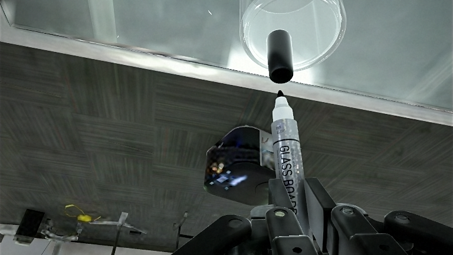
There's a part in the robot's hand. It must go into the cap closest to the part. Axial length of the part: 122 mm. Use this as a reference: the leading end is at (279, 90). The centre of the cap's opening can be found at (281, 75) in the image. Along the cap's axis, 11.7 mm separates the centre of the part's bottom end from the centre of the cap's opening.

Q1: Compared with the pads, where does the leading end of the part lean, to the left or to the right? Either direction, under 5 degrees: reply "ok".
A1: ok
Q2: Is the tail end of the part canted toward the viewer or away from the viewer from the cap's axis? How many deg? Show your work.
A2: Leading end at (279, 90)
50 mm back along its center line: (288, 164)
If it were straight, that would be at (284, 157)
The difference has a component of 8.5 px away from the viewer
At about 0.87 px/mm, that's 8.5 / 0.87 = 9.8 mm
Its tail end leans asin(9.8 / 50) = 11° that way, so its leading end points toward the viewer
So: 11 degrees away
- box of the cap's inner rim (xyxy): [271, 68, 291, 82]
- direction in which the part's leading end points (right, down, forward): [-0.03, -0.91, 0.42]
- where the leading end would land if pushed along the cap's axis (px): (279, 77)
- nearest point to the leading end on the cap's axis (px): (282, 88)
